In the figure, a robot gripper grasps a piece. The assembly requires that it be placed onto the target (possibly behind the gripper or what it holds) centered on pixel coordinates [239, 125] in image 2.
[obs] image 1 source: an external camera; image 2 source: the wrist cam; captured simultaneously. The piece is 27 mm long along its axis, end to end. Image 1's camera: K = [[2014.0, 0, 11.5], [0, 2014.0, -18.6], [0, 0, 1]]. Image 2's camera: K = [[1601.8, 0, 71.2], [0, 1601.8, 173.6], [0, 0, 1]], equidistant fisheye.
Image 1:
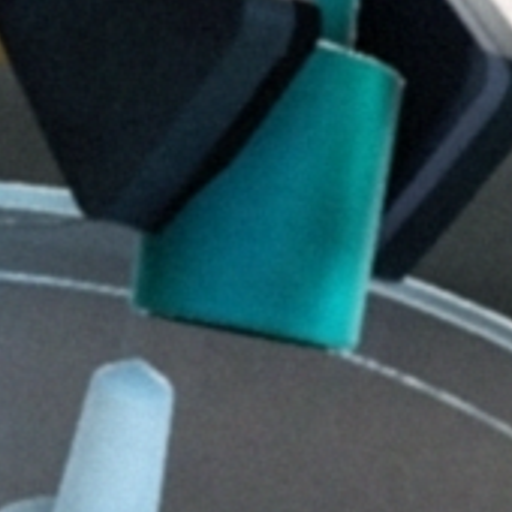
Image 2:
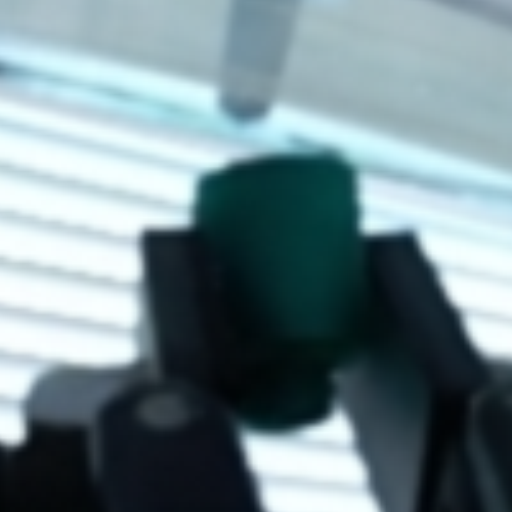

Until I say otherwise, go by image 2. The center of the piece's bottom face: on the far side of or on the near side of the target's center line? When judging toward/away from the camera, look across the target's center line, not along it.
far side
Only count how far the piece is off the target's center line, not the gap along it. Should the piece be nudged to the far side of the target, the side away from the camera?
No
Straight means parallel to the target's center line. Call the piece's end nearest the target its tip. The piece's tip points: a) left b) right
a
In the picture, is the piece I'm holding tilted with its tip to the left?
Yes
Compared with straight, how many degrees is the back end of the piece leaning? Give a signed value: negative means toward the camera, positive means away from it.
-19°
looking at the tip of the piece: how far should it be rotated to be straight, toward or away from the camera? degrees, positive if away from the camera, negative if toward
-19°
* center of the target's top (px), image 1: [136, 365]
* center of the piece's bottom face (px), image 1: [240, 332]
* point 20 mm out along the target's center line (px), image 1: [189, 109]
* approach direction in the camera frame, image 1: [-0.18, 0.96, 0.22]
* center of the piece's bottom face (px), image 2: [274, 177]
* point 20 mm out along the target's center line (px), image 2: [198, 312]
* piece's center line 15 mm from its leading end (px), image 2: [280, 312]
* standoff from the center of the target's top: 4.3 mm
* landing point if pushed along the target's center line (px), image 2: [283, 138]
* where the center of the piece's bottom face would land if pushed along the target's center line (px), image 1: [228, 387]
